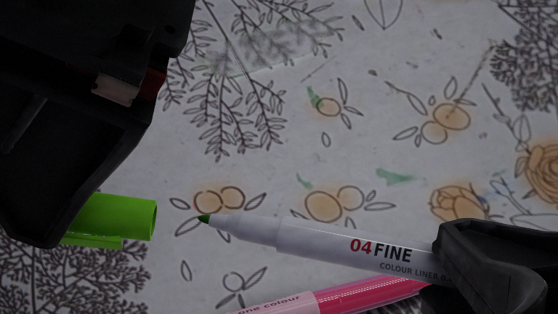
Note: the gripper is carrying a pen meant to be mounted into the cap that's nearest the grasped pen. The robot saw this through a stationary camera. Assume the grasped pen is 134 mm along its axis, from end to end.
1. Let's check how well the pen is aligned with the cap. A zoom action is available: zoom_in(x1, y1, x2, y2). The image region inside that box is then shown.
zoom_in(140, 124, 330, 314)
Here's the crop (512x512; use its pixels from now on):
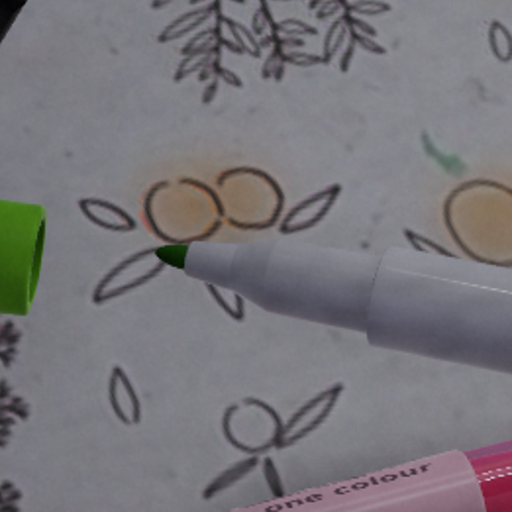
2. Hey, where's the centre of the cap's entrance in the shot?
x=35, y=260
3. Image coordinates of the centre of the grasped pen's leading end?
x=155, y=251
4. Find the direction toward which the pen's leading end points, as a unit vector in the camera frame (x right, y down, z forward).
[-0.96, -0.18, 0.22]
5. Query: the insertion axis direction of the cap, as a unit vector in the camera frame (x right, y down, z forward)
[-0.99, -0.13, 0.01]
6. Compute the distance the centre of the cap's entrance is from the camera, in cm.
40.0 cm
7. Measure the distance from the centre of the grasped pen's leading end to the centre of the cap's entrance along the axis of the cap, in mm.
11.4
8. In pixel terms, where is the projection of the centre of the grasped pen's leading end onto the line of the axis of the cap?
x=149, y=275
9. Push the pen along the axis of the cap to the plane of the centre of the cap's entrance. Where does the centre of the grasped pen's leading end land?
x=43, y=236
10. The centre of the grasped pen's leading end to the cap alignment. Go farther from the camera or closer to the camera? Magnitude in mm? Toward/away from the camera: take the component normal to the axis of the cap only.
Unclear from this view: somewhere between 11.0 mm closer and 1.0 mm closer. I'd look again from closer, or from another side.
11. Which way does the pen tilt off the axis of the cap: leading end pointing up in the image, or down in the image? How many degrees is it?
3.6° up
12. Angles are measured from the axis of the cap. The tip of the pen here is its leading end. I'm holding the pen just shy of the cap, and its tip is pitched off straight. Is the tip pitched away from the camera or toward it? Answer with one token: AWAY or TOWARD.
AWAY
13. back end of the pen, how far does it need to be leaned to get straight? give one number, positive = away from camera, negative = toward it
+12.1°
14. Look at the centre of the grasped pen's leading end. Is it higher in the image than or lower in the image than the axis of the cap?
higher
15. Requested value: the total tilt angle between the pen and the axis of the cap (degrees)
12.6
